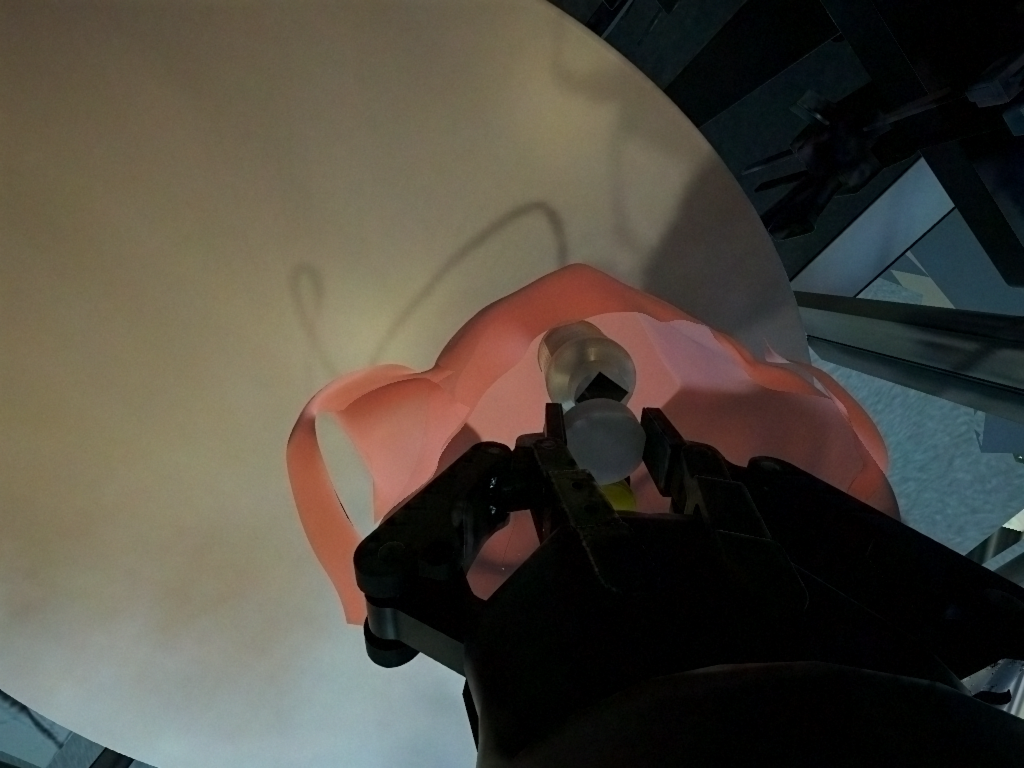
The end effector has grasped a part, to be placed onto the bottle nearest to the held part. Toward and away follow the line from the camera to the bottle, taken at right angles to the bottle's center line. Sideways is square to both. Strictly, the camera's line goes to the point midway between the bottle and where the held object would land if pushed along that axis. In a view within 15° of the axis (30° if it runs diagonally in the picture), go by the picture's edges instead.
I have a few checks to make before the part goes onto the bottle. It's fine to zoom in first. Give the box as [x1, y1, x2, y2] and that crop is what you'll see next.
[500, 320, 660, 480]
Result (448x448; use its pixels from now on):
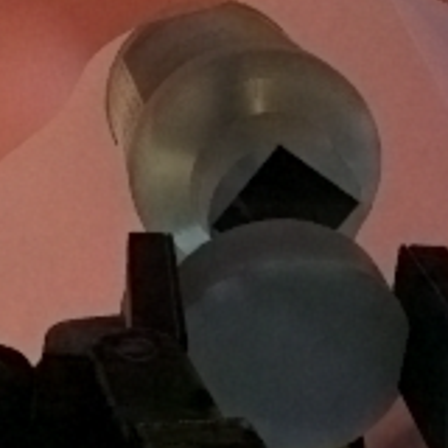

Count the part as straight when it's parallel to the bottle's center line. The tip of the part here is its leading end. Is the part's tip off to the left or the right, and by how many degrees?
The right, 4°

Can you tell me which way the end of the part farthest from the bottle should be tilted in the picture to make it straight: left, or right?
Right

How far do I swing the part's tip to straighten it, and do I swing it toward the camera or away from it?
4°, away from the camera

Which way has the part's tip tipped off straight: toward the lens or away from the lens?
Toward the lens, by 4°.

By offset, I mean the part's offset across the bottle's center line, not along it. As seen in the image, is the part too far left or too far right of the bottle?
Too far left

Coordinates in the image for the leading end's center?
[270, 322]

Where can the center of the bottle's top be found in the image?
[285, 214]

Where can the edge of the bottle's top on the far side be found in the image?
[320, 274]

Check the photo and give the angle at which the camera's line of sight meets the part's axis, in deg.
36°

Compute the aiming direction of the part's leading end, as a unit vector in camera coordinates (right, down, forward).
[0.00, -0.43, 0.90]

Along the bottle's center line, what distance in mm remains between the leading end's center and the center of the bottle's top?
34 mm

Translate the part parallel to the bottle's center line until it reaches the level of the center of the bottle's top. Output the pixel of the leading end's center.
[228, 240]

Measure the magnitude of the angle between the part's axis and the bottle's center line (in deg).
6°
